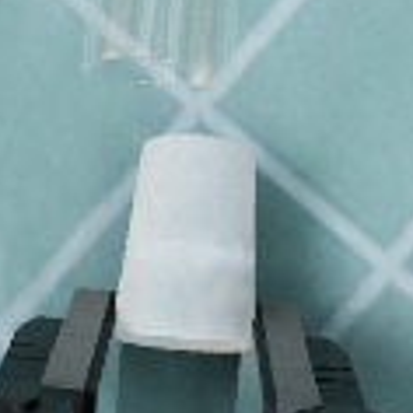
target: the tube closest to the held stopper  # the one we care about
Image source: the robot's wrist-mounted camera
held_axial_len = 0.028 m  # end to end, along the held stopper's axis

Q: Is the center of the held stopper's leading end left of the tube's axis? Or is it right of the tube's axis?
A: Right
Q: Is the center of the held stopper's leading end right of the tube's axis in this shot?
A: Yes
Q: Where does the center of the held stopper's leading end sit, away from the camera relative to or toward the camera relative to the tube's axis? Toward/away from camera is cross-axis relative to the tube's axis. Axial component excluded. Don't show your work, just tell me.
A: Away
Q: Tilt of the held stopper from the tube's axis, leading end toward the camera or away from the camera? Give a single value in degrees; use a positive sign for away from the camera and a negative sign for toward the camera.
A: 9
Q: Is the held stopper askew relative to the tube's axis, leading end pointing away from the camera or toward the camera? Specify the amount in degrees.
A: Away, 9°
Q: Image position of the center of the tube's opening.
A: (156, 76)
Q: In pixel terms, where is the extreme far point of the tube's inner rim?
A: (156, 87)
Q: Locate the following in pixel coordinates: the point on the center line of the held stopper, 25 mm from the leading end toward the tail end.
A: (184, 322)
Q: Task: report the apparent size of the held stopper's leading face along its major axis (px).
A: 112 px
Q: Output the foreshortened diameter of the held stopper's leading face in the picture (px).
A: 30 px
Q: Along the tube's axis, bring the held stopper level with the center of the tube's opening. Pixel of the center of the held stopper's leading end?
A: (203, 95)
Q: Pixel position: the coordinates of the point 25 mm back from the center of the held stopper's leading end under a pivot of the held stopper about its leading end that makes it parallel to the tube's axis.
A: (181, 323)
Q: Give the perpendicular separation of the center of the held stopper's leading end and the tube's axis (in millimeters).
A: 13.6 mm
